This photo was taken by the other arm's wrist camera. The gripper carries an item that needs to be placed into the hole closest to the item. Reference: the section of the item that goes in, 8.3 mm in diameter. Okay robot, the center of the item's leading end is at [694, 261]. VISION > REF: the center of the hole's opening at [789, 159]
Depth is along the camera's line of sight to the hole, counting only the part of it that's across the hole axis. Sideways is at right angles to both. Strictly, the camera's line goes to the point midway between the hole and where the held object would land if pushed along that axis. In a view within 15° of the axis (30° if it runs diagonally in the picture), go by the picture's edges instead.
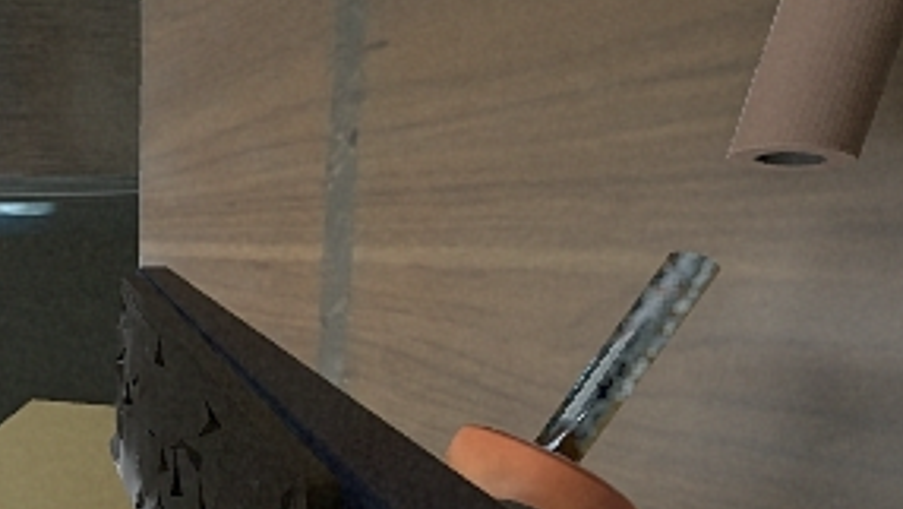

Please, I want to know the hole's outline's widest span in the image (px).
69

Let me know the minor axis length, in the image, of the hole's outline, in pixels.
13

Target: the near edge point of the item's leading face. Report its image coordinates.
[698, 253]

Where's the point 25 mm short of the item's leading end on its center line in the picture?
[619, 365]

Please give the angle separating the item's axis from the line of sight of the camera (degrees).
67

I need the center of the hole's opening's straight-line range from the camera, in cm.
21.2 cm

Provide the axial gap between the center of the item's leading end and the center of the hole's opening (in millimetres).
21

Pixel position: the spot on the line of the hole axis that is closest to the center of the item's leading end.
[750, 268]

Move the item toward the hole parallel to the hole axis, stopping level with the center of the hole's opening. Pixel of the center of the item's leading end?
[731, 155]

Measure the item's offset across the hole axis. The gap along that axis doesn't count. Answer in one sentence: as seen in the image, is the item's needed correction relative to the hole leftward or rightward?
Its needed correction is rightward.

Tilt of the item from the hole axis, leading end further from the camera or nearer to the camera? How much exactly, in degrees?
15° further

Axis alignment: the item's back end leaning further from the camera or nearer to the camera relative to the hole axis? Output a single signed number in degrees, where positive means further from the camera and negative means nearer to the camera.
-15

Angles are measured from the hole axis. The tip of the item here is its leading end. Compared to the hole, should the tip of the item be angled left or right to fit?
Left.

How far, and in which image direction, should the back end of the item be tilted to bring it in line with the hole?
13° to the right

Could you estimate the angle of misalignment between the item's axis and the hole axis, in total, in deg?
19
